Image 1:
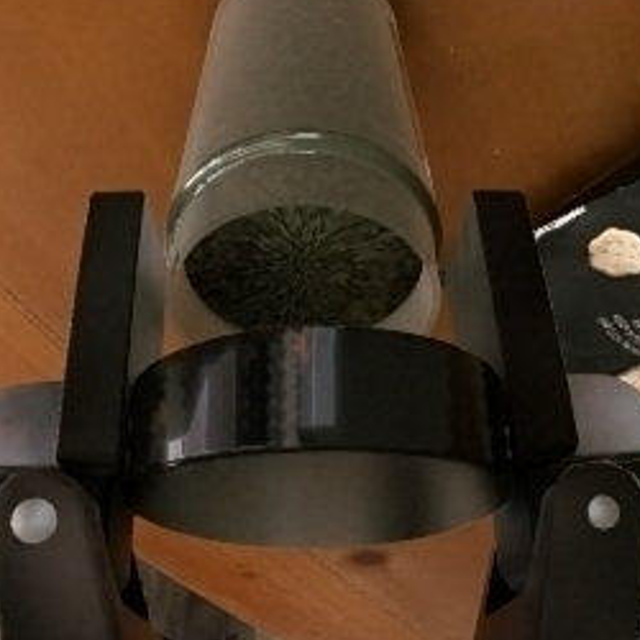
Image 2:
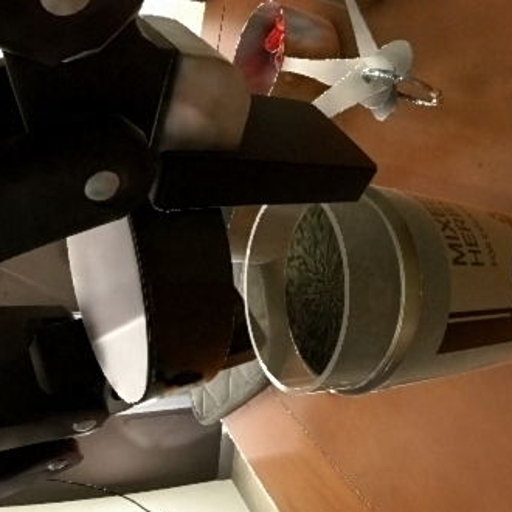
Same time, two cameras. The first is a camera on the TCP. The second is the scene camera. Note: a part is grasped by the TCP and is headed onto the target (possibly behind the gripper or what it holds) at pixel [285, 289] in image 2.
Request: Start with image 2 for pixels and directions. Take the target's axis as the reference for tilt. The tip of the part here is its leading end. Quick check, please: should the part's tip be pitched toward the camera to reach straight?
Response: Yes
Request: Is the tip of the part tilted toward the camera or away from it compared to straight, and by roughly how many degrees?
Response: Away from the camera, 10.6°
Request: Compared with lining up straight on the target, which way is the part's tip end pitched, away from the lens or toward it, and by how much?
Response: Away from the lens, 10.6°
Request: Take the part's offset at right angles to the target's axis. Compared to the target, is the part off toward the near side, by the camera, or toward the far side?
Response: Toward the far side, 2.3 mm.
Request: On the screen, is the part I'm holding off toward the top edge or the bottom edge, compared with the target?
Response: top
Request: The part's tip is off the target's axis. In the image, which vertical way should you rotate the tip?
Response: Down
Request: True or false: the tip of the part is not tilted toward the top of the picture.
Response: False
